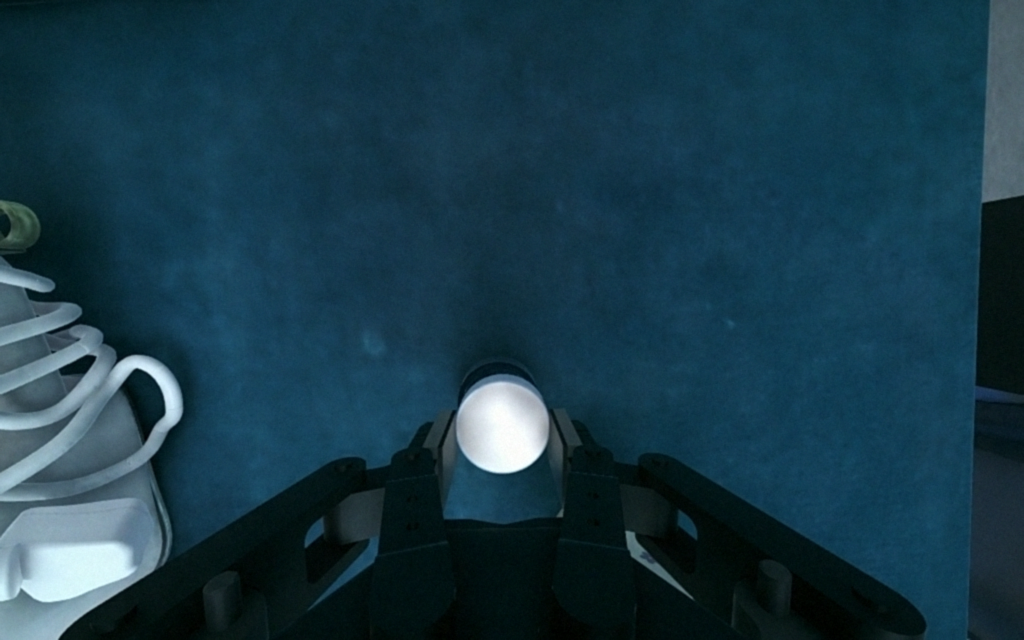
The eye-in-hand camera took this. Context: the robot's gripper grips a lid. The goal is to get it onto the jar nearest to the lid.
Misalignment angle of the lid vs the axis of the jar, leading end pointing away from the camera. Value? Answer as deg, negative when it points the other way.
0.4

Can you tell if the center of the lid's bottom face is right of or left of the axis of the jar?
right

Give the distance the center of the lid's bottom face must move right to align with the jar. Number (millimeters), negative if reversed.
-1.9
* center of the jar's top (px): [498, 410]
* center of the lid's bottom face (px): [502, 417]
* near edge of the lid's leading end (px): [502, 373]
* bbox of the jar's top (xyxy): [460, 373, 536, 446]
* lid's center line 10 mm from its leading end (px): [502, 426]
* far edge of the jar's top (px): [499, 447]
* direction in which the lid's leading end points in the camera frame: [-0.02, -0.08, 1.00]
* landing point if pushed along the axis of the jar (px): [502, 411]
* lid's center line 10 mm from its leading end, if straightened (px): [503, 426]
